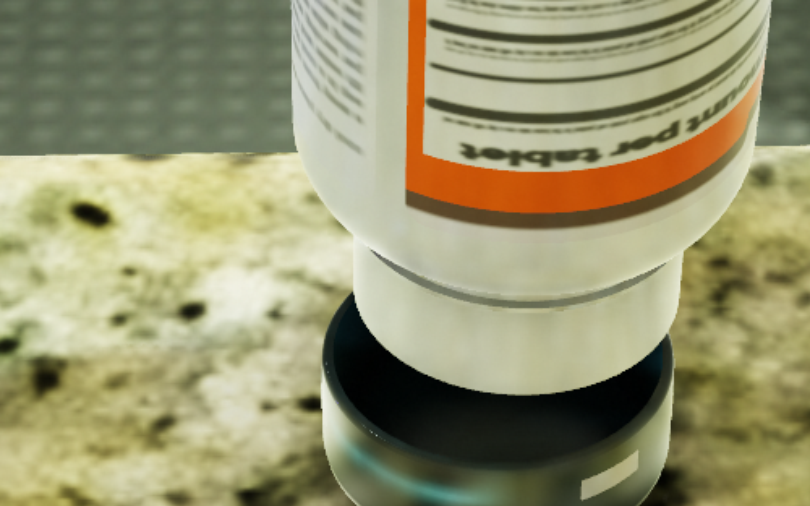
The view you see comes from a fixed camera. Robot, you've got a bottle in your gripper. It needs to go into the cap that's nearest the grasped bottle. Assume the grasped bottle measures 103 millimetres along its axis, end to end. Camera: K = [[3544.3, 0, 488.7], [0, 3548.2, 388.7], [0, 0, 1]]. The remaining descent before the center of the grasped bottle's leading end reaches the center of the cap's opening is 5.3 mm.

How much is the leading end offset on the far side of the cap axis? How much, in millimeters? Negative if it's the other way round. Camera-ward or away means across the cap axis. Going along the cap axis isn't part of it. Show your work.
Leading end at [516, 284], cap at [498, 351]
Gap along the axis ≈ 5.3 mm
Pushed straight in, it lands at [515, 320]
Its miss has a component of 31.3 px farther from the camera
Scale that way ≈ 5.77 px/mm
Offset = 31.3 / 5.77 = 5.4 mm
So: 5.4

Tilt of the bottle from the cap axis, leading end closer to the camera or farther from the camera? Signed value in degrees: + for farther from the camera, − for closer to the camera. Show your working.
If it were straight, the bottle would be seen about 50° from end-on
It's seen about 49° from end-on
Its top leans 50 - 49 = 1° closer to the camera, so its leading end points farther from the camera
So: 1

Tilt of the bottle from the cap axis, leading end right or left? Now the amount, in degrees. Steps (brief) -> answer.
Leading end at [516, 284]
30 mm back along its center line: [526, 72]
If it were straight, that would be at [522, 69]
The difference has a component of 4.4 px right
At about 9.33 px/mm, that's 4.4 / 9.33 = 0.5 mm
Its top leans asin(0.5 / 30) = 1° that way, so its leading end points left
So: 1° left

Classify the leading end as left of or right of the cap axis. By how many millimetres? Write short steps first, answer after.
Leading end at [516, 284], cap at [498, 351]
Gap along the axis ≈ 5.3 mm
Pushed straight in, it lands at [515, 320]
Its miss has a component of 16.6 px right
Scale that way ≈ 8.83 px/mm
Offset = 16.6 / 8.83 = 1.9 mm
So: 1.9 mm right
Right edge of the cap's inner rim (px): [664, 355]
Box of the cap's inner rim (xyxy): [333, 246, 661, 463]
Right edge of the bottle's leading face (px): [679, 290]
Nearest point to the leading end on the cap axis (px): [498, 315]
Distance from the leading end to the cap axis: 5.8 mm
